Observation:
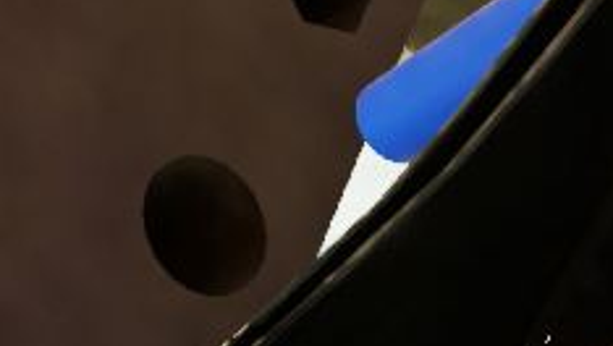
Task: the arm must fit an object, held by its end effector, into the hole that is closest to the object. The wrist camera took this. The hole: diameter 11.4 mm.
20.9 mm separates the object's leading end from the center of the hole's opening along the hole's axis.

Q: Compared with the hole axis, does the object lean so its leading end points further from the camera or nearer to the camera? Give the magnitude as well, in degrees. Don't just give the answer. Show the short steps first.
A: Leading end at (389, 125)
10 mm back along its center line: (478, 67)
If it were straight, that would be at (483, 76)
The difference has a component of 0.3 px nearer to the camera
At about 9.56 px/mm, that's 0.3 / 9.56 = 0.0 mm
Its back end leans asin(0.0 / 10) = 0° that way
Final answer: 0 degrees

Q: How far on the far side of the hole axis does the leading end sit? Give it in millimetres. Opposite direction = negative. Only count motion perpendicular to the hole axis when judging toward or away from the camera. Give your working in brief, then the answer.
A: Leading end at (389, 125), hole at (206, 225)
Gap along the axis ≈ 20.9 mm
Pushed straight in, it lands at (217, 212)
Its miss has a component of 15.9 px further from the camera
Scale that way ≈ 10.05 px/mm
Offset = 15.9 / 10.05 = 1.6 mm
Final answer: 1.6

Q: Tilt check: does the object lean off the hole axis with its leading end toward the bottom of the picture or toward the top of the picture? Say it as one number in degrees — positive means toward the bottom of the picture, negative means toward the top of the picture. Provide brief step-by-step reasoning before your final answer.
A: Leading end at (389, 125)
10 mm back along its center line: (478, 67)
If it were straight, that would be at (483, 76)
The difference has a component of 10.4 px toward the top of the picture
At about 14.69 px/mm, that's 10.4 / 14.69 = 0.7 mm
Its back end leans asin(0.7 / 10) = 4° that way, so its leading end points toward the bottom of the picture
Final answer: 4

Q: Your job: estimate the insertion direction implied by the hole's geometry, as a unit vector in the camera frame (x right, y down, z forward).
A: [-0.71, 0.35, 0.61]

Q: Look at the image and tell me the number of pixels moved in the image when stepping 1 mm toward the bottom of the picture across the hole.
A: 12.8

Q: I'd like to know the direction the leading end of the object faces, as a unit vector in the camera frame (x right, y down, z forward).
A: [-0.68, 0.41, 0.61]
